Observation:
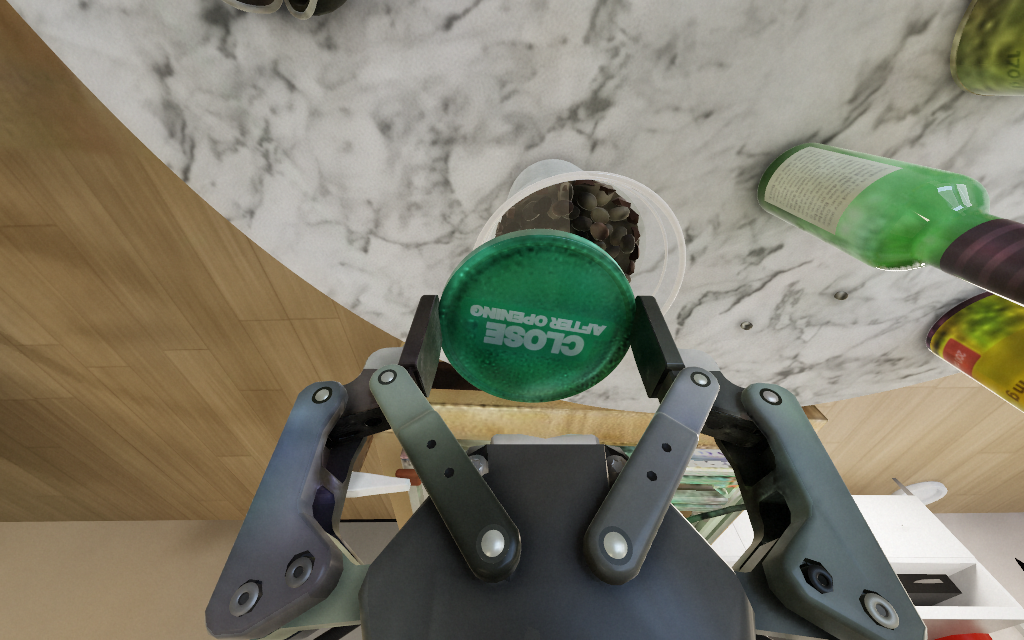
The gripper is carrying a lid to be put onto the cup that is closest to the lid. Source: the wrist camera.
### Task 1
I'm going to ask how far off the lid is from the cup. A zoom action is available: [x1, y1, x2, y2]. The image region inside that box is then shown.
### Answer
[310, 40, 790, 520]
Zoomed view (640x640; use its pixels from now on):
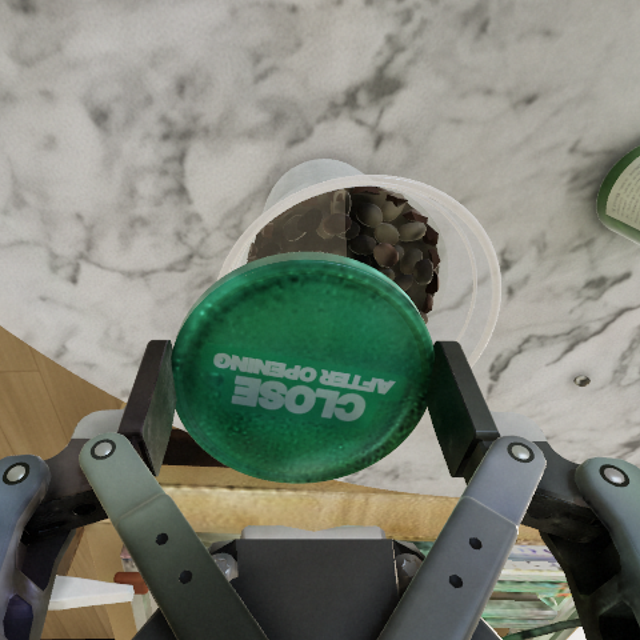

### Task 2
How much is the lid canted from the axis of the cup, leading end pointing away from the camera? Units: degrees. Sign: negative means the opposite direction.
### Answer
4

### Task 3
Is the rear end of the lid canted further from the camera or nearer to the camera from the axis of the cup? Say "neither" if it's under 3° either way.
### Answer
nearer

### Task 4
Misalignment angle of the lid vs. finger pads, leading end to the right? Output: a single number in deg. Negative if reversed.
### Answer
0

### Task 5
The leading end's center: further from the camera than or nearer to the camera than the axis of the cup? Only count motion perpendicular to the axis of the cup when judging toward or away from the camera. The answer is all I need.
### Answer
further

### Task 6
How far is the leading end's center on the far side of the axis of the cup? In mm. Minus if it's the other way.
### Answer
8.8

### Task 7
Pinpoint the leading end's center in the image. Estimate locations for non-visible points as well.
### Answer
[300, 378]

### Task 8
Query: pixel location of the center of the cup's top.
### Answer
[354, 327]

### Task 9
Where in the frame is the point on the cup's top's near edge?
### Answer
[333, 179]

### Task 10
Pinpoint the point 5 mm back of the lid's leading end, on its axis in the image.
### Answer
[300, 386]

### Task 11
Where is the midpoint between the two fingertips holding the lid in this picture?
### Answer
[300, 337]

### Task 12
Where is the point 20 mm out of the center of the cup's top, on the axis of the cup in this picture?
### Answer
[364, 360]

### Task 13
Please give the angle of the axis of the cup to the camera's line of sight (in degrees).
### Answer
32°

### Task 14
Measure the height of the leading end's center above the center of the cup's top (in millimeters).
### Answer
11.1 mm

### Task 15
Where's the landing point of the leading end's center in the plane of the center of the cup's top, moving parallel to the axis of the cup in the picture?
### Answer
[298, 359]

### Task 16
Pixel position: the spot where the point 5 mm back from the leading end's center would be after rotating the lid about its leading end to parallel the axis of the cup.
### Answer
[301, 387]
